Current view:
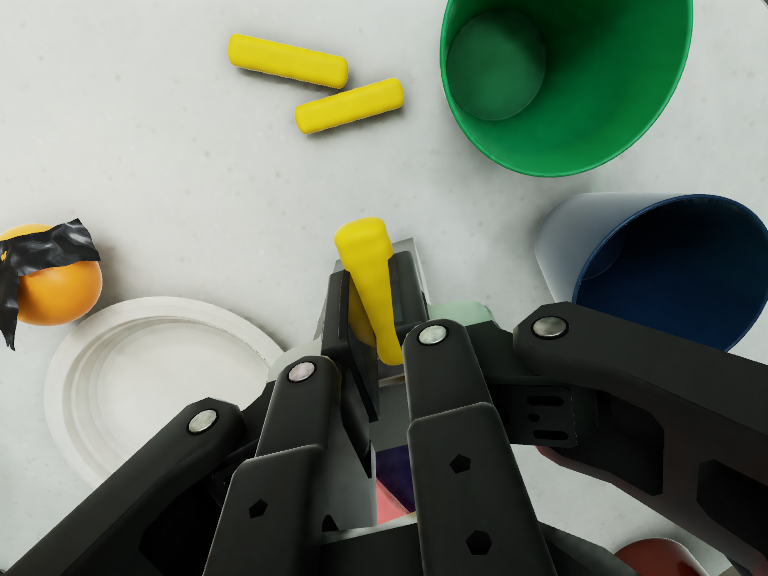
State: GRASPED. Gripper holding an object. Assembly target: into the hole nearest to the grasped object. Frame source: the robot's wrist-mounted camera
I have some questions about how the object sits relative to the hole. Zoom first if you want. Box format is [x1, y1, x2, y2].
[300, 180, 520, 400]
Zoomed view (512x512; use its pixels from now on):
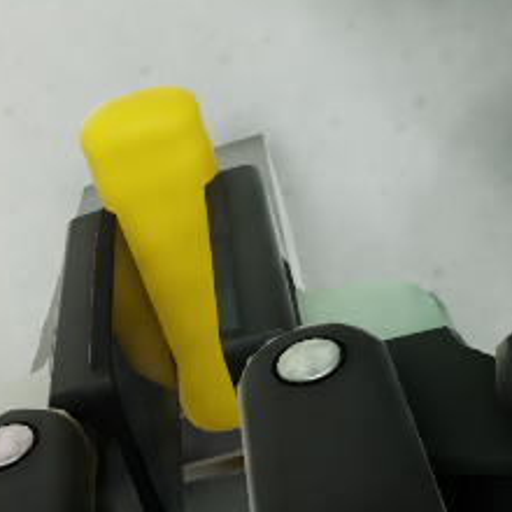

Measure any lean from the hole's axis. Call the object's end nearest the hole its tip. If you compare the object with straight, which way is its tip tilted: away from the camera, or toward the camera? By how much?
Away from the camera, 8 degrees

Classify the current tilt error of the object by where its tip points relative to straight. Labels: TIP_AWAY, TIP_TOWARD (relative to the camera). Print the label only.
TIP_AWAY
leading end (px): [242, 413]
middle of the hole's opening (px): [209, 433]
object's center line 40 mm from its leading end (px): [147, 143]
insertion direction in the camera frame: [0.30, 0.88, 0.37]
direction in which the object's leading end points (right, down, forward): [0.28, 0.82, 0.50]
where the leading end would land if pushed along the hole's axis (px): [245, 421]
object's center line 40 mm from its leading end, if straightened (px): [143, 128]
